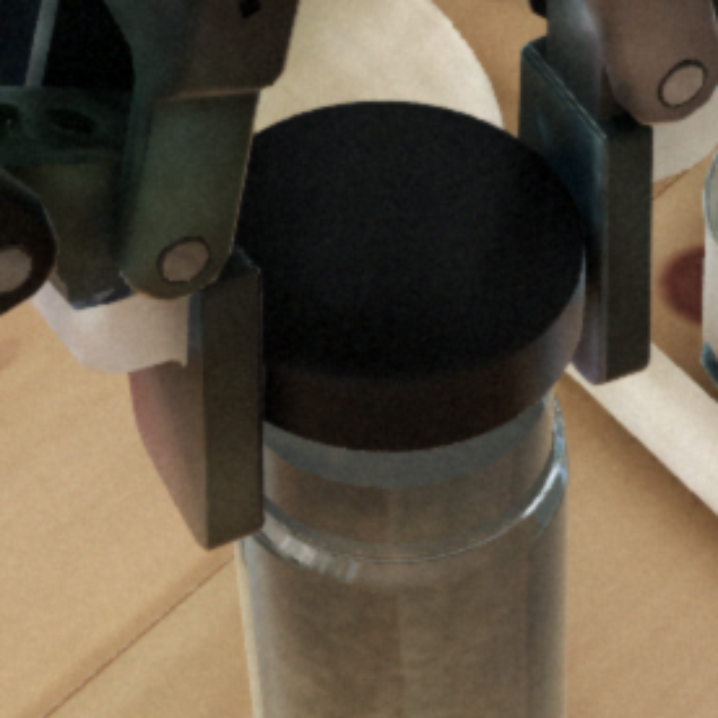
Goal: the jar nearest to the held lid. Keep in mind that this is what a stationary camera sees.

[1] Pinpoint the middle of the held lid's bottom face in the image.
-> (387, 306)

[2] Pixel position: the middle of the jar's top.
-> (394, 372)

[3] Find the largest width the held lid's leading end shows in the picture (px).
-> 393

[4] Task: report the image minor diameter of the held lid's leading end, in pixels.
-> 285

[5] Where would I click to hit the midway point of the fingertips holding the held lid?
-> (391, 413)

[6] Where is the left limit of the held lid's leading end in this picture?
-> (188, 310)

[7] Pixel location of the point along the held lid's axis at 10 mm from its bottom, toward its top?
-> (386, 240)

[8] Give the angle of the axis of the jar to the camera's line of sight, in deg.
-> 45.8

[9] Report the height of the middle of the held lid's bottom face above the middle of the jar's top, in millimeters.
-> 8

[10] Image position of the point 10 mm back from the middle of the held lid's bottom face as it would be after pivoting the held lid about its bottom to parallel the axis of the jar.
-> (383, 237)

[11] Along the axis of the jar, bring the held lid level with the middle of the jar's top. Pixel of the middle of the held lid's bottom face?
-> (389, 357)

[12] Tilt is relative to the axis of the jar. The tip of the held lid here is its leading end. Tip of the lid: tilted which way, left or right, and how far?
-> 1.6° to the left

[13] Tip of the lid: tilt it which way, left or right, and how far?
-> 1.6° to the right

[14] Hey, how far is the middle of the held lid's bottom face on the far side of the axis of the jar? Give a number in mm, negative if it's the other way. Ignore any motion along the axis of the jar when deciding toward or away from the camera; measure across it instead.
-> 2

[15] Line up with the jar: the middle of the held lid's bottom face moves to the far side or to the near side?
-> Near side

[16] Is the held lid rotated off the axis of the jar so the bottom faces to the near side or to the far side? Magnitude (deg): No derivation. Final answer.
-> 3.0° to the far side
